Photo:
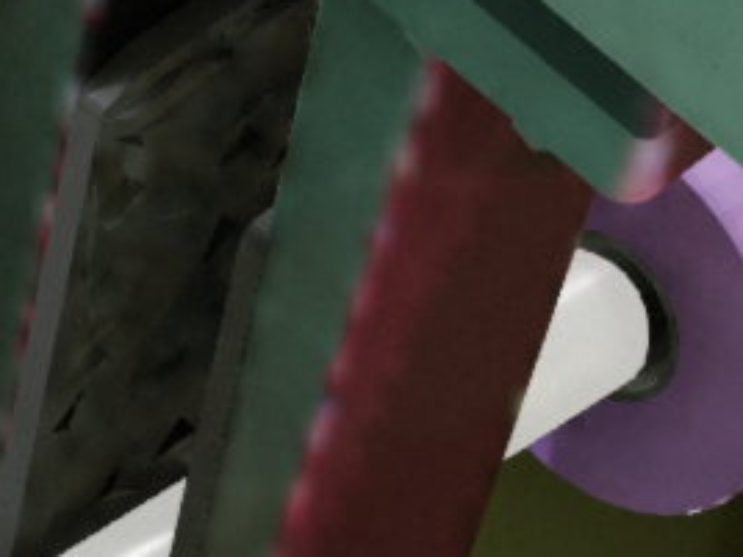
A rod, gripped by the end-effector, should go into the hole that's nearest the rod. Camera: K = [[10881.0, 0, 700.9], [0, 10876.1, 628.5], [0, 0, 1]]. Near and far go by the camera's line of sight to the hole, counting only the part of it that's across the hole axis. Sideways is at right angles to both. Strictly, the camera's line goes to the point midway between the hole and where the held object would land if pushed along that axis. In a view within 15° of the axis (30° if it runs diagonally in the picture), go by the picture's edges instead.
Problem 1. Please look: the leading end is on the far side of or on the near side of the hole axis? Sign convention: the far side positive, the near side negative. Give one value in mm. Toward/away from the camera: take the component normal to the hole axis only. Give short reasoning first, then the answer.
Leading end at (601, 309), hole at (604, 316)
Gap along the axis ≈ 1.5 mm
Pushed straight in, it lands at (616, 300)
Its miss has a component of 17.9 px to the near side
Scale that way ≈ 10.58 px/mm
Offset = 17.9 / 10.58 = 1.7 mm
So: -1.7
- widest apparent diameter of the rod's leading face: 149 px
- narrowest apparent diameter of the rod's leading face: 101 px
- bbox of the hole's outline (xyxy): [540, 239, 669, 392]
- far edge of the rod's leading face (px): (558, 336)
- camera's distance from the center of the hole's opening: 69.3 cm
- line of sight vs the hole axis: 48 deg
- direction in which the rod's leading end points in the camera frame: [0.62, -0.41, 0.67]
